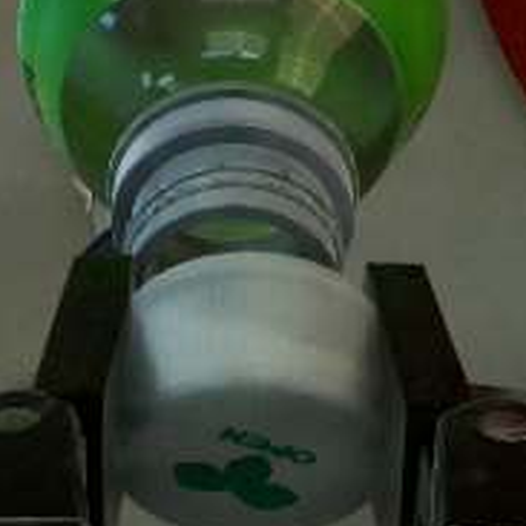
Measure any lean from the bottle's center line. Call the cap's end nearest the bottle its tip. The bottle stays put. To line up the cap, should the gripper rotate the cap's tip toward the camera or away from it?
Rotate the tip 8° away from the camera.
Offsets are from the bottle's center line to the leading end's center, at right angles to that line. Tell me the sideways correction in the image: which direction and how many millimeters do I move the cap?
Left, 1.9 mm
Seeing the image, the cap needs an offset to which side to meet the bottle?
The left
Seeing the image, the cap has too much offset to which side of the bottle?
The right
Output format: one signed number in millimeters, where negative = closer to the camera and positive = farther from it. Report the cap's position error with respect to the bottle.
-3.7
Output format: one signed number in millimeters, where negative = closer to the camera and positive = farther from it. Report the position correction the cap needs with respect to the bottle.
3.7
